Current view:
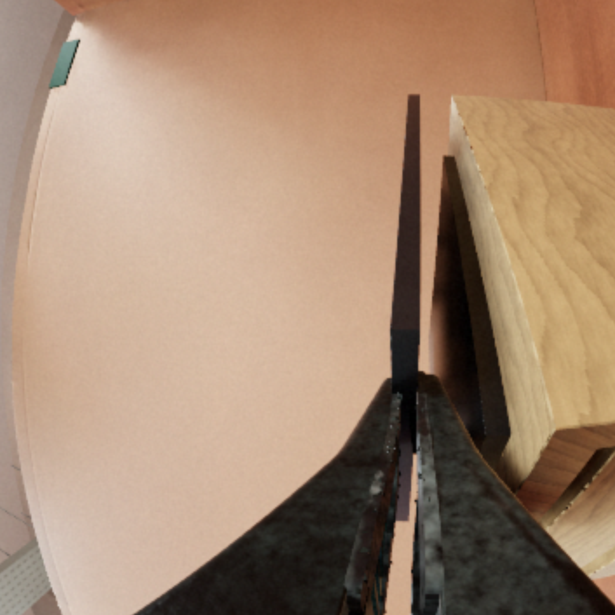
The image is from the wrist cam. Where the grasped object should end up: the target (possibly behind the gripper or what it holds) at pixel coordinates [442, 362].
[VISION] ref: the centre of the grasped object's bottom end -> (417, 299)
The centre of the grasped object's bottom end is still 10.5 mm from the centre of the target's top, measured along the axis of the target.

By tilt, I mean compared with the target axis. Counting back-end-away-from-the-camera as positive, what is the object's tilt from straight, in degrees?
1.6 degrees
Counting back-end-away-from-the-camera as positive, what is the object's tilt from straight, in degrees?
1.6 degrees
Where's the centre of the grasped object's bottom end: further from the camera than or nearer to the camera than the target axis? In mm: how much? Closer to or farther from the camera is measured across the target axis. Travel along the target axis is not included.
Unclear from this view: somewhere between 16.0 mm nearer and 7.0 mm further. I'd look again from closer, or from another side.
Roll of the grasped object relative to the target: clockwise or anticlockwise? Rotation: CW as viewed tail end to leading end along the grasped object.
Clockwise
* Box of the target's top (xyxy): [428, 154, 485, 566]
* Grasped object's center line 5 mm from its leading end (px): (403, 299)
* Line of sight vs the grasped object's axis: 89.5°
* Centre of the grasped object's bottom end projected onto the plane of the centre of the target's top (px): (445, 299)
